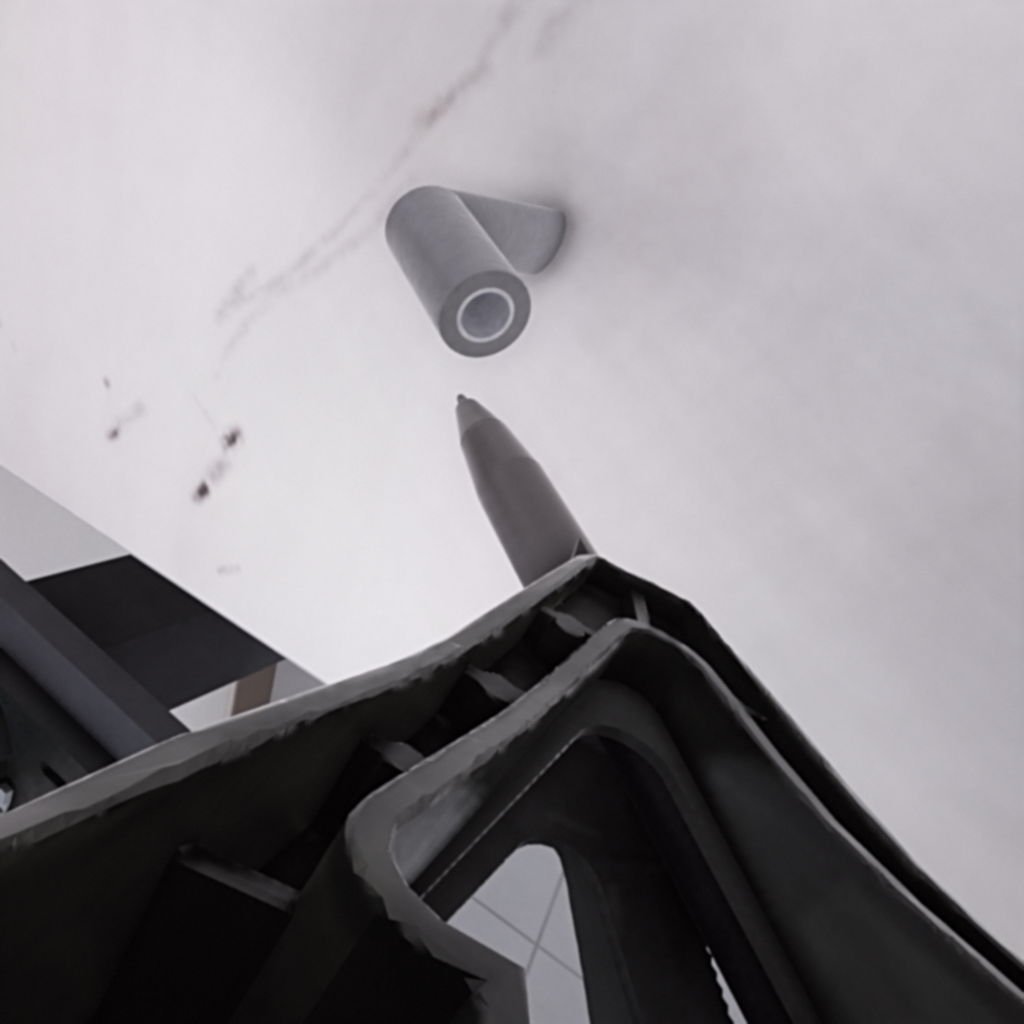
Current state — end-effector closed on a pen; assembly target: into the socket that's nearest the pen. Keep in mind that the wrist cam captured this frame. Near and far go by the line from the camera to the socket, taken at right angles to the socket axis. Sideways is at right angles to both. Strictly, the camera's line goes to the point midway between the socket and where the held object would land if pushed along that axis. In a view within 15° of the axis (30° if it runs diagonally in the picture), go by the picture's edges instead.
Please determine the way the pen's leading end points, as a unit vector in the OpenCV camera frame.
[-0.34, -0.61, 0.71]

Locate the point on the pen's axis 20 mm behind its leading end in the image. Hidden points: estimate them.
[506, 477]

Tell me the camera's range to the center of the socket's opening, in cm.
14.2 cm

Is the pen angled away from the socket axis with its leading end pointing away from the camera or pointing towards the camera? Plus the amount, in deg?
3° away

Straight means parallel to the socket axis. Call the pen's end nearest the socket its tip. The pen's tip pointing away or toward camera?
away

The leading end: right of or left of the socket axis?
Left

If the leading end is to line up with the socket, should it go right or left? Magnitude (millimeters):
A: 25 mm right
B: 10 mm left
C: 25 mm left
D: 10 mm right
D

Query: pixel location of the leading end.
[459, 395]

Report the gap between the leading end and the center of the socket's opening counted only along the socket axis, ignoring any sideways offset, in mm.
16

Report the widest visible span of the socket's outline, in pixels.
52

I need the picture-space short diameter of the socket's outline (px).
42

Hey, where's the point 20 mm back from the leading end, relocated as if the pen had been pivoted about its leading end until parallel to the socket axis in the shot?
[509, 483]

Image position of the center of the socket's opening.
[485, 315]

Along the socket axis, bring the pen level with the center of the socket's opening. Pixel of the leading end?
[427, 339]
